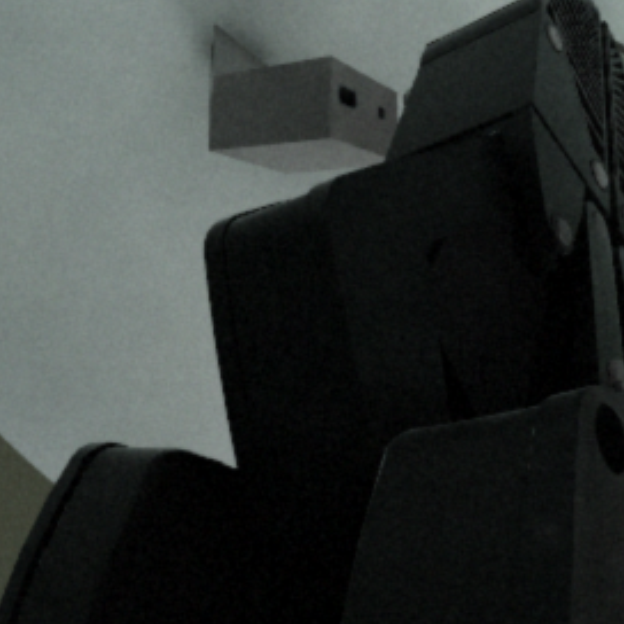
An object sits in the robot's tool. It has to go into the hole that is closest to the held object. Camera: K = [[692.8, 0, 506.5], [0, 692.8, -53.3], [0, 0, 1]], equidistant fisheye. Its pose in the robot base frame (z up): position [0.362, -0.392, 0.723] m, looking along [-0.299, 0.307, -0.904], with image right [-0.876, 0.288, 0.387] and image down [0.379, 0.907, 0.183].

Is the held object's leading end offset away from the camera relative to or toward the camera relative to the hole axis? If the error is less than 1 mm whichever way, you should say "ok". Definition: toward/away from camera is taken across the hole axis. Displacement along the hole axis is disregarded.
Toward
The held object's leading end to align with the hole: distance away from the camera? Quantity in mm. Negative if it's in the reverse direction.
4
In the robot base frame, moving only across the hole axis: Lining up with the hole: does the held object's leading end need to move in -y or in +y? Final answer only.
-y
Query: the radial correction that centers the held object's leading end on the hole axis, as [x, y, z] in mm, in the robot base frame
[-3.1, -1.9, -4.7]
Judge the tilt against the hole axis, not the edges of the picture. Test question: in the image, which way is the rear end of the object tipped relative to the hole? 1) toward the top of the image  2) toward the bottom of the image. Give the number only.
1
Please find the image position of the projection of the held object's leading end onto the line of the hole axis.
[408, 87]
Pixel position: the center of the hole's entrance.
[347, 97]
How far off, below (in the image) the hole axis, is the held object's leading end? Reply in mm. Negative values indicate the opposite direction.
4
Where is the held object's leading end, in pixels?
[405, 106]
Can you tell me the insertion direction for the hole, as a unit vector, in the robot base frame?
[0.84, 0.00, -0.55]
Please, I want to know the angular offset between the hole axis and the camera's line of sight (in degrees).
60°
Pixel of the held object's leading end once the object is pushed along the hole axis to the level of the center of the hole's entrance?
[343, 115]
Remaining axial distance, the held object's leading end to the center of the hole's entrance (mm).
17 mm
